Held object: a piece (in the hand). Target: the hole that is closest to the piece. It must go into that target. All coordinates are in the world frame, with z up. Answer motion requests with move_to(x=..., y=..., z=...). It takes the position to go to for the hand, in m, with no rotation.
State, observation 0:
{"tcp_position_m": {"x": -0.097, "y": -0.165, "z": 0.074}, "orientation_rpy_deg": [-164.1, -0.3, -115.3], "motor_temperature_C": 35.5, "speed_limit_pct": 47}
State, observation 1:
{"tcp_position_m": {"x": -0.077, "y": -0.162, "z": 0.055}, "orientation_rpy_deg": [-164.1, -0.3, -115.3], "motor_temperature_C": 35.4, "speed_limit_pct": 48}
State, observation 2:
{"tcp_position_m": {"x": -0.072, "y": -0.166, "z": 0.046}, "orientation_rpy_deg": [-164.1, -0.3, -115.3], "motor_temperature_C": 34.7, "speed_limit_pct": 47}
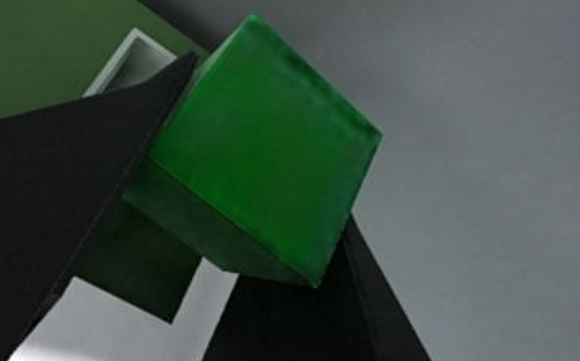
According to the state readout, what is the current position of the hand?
{"x": -0.072, "y": -0.166, "z": 0.046}
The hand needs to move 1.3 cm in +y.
move_to(x=-0.072, y=-0.153, z=0.046)
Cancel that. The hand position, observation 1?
{"x": -0.077, "y": -0.162, "z": 0.055}
